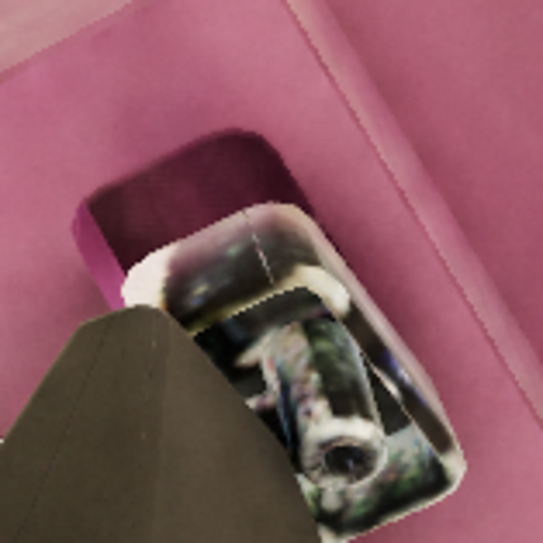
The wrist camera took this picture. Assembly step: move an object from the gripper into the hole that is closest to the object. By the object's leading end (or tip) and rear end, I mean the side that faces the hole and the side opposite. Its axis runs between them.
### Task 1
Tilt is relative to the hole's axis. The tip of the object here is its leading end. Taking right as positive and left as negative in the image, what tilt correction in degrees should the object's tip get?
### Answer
5°

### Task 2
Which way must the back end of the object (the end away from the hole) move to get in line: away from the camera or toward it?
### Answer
Toward it

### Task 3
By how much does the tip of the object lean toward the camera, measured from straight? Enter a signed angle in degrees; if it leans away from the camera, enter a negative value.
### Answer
10°

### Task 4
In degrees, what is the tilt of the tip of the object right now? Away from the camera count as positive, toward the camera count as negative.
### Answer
-10°

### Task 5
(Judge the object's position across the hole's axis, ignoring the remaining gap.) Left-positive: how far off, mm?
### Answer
-2 mm
